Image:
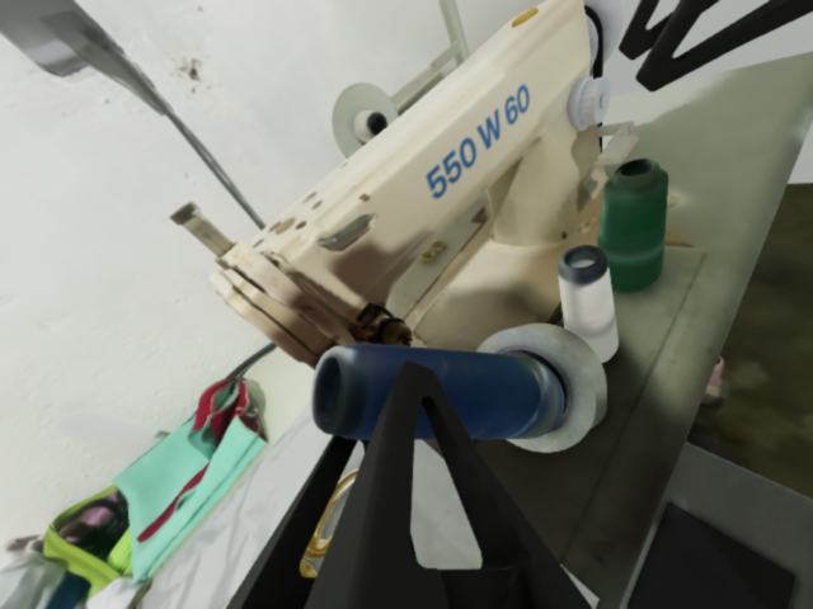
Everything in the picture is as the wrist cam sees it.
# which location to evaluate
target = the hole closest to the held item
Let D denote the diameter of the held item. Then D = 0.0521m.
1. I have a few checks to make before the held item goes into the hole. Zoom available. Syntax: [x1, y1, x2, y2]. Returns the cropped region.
[230, 209, 630, 609]
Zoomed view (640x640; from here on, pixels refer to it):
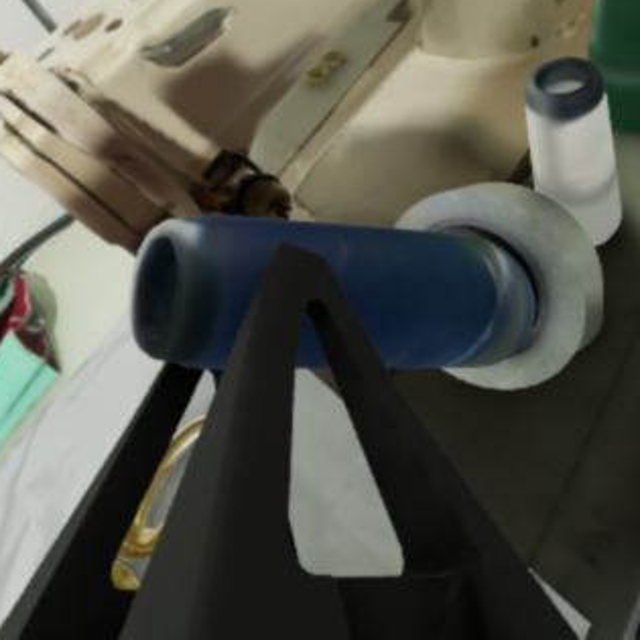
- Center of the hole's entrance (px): (469,287)
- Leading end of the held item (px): (478,298)
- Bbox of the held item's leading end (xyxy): [431, 244, 535, 357]
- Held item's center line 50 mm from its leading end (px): (408,295)
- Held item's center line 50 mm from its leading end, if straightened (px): (427,337)
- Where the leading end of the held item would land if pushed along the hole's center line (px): (484,293)
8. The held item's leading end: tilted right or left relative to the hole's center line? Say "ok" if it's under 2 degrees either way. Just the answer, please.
Right
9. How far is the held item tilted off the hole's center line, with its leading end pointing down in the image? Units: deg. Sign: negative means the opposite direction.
14
